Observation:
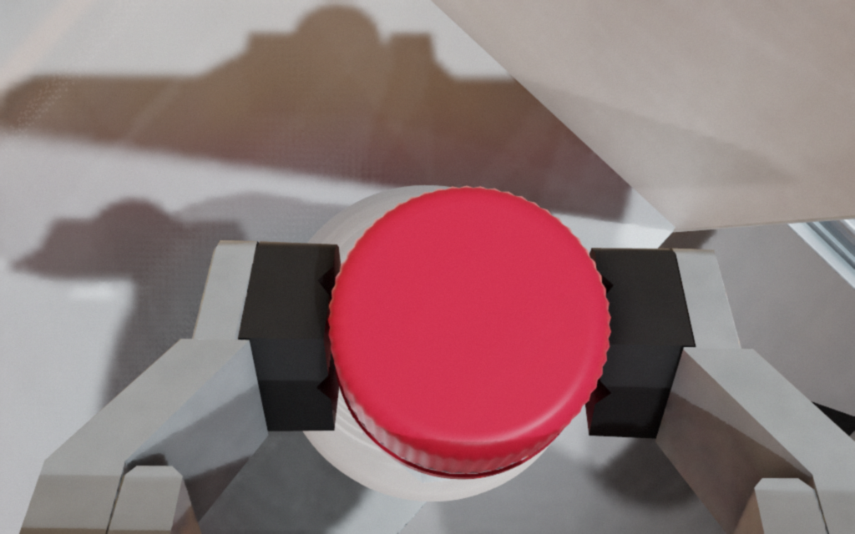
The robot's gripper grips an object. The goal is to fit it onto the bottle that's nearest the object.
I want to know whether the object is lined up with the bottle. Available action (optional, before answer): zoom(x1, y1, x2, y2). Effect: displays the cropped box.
zoom(180, 54, 660, 534)
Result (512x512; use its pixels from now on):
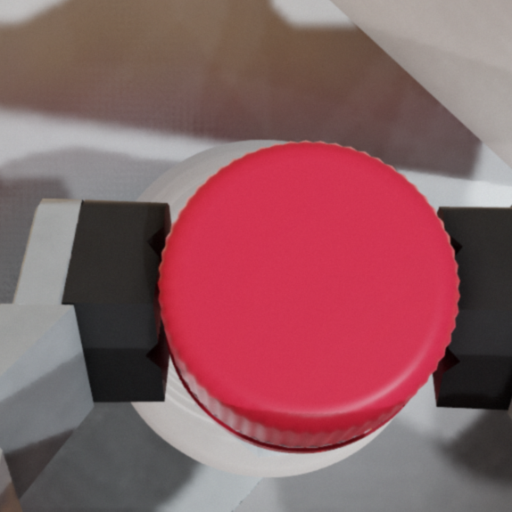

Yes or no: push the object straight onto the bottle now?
No. Tilt the object's back end 17° toward the bottom of the picture, pivoting on its leading end. Shift the object 1 mm to the left and 5 mm toward the bottom of the picture. Then slide it straight on.

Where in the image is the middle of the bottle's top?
[290, 355]

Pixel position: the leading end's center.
[299, 318]

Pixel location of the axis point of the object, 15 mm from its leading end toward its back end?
[306, 291]

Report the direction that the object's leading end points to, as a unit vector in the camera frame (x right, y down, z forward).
[-0.02, 0.27, 0.96]

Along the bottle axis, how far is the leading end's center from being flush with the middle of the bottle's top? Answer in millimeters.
Can't tell exactly when looking along the axis: probably 0 to 13 mm. A side view would help.

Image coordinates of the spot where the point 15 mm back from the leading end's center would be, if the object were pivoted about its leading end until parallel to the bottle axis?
[309, 333]

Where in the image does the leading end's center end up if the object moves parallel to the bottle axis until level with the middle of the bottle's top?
[296, 315]

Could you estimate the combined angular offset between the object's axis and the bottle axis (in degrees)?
17°
